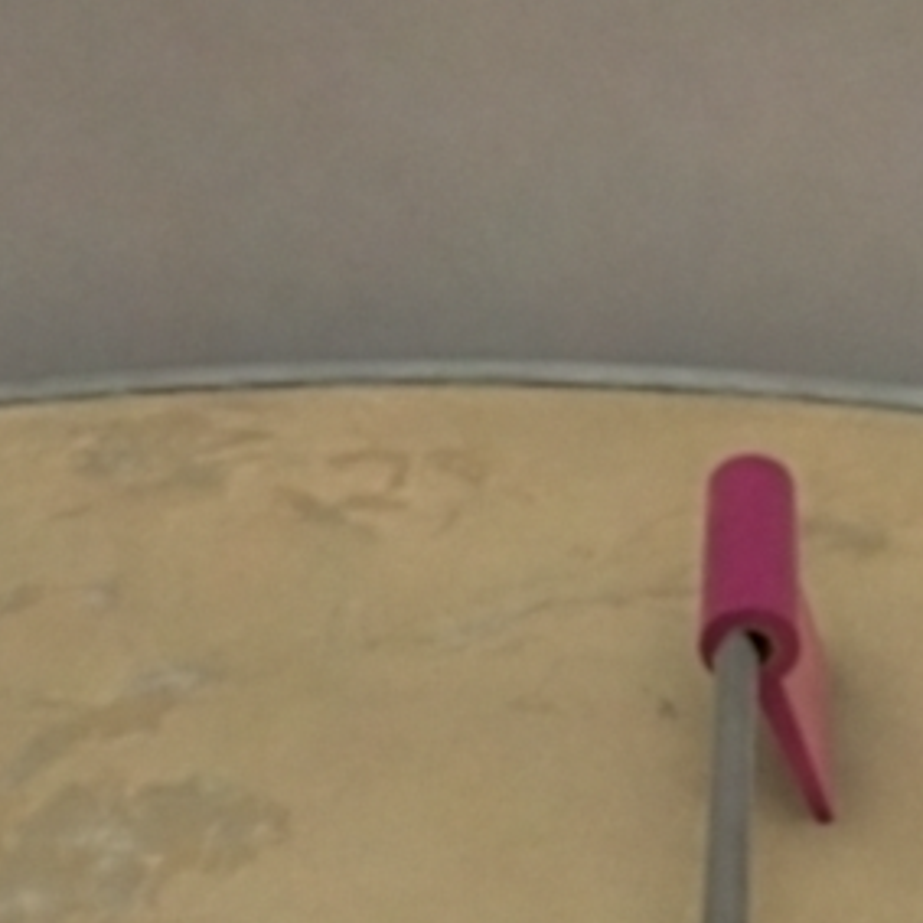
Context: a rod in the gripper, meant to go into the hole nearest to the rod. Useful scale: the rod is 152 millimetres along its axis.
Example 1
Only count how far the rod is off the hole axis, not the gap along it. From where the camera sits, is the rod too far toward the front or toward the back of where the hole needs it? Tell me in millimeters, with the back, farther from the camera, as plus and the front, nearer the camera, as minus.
-4.1 mm
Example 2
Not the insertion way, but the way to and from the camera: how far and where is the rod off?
4.1 mm too close to the camera
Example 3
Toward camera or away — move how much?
4.1 mm away from the camera.
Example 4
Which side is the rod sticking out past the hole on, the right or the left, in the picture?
left
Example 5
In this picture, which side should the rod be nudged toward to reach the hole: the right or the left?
It should be nudged toward the right.
